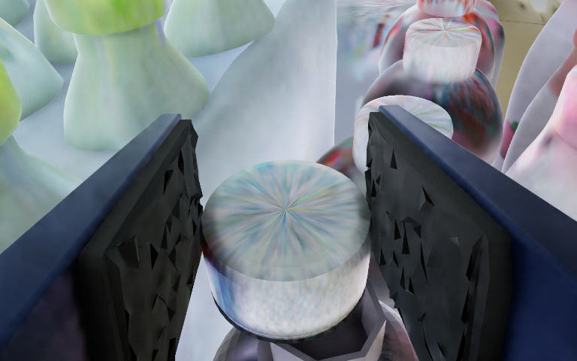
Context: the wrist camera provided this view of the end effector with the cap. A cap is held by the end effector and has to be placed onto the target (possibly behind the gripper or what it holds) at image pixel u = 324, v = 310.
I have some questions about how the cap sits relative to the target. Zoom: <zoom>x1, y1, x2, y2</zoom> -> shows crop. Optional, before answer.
<zoom>160, 81, 440, 361</zoom>
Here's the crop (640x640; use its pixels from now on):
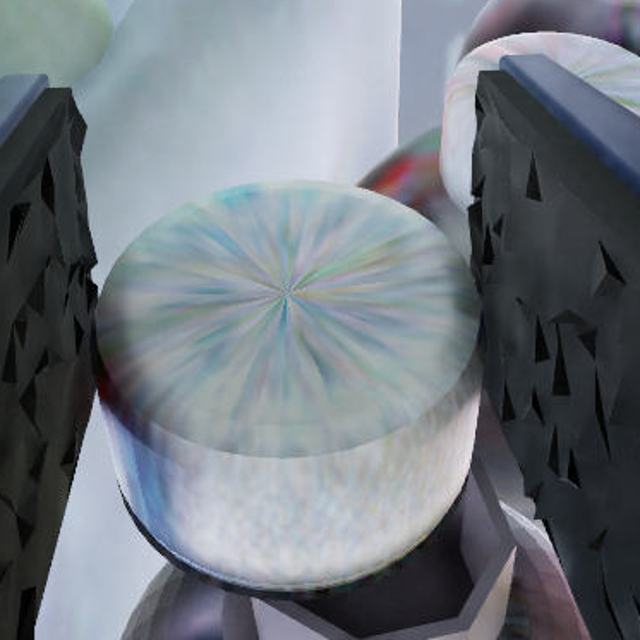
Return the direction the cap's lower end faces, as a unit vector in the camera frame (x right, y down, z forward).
[0.03, 0.75, 0.67]
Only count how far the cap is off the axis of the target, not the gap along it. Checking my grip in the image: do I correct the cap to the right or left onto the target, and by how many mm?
Right, 7.5 mm
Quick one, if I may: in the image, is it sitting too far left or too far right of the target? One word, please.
left
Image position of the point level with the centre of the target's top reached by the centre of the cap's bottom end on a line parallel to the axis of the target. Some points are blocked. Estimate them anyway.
x=297, y=513
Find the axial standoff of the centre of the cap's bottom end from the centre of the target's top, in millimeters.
11.6 mm
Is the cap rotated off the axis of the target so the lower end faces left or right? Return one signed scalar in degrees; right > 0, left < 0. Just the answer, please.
0
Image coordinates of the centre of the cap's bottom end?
x=292, y=437
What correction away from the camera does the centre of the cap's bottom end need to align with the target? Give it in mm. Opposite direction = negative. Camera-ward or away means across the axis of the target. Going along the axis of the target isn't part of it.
-1.4
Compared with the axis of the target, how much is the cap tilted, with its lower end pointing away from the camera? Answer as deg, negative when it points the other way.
1
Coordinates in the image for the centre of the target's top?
x=375, y=524
